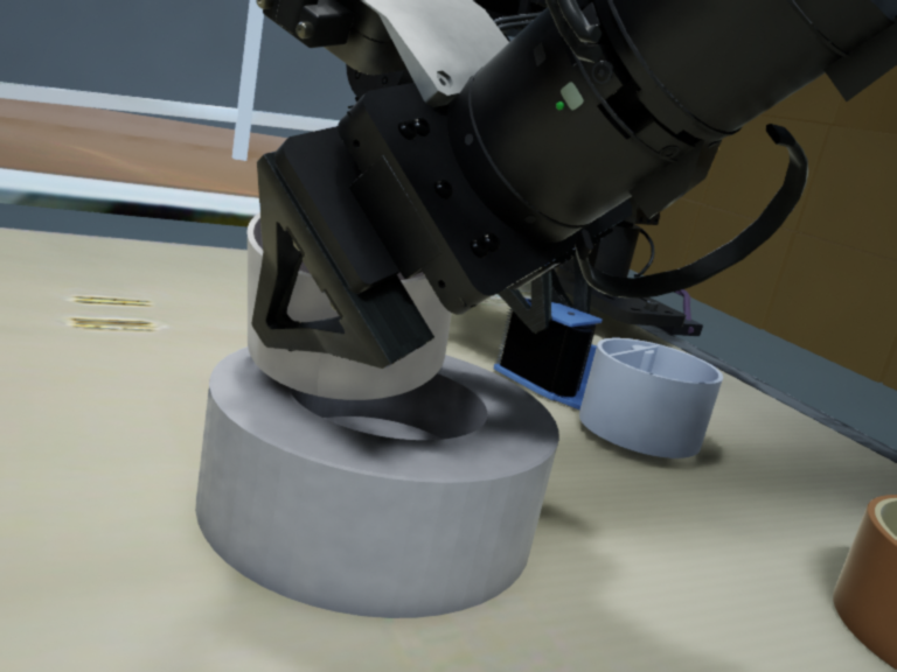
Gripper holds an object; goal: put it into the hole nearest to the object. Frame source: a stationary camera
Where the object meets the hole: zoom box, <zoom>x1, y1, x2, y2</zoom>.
<zoom>110, 150, 590, 630</zoom>
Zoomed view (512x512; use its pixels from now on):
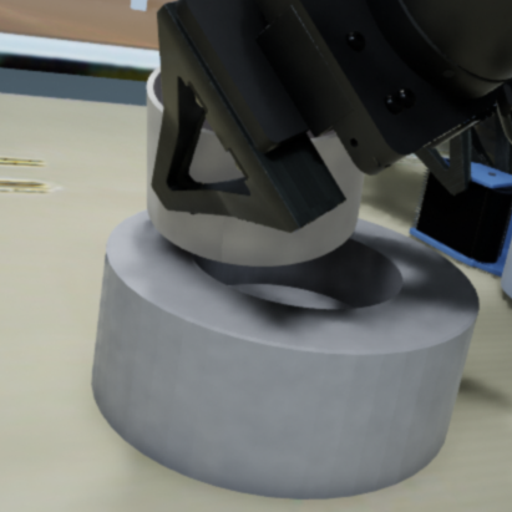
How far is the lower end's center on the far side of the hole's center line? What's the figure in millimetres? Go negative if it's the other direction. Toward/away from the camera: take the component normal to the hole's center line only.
12.0
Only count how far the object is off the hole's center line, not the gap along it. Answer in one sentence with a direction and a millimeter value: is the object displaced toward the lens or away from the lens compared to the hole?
It is displaced 12.0 mm away from the lens.
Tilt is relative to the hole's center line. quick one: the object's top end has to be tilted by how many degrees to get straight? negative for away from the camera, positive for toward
-14°
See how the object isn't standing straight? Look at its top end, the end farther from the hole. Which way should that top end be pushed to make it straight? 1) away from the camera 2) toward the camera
1
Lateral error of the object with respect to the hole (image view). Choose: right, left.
Left
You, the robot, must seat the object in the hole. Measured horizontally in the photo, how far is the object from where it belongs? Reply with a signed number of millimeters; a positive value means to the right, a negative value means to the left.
-20.1 mm
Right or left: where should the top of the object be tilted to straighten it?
right
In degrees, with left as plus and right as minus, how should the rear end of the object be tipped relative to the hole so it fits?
-4°
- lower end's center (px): (254, 204)
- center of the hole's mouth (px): (298, 260)
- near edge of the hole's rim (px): (294, 305)
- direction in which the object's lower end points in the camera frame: [-0.13, 0.85, 0.51]
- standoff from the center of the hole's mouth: 15.1 mm
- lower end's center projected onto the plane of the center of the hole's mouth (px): (248, 240)
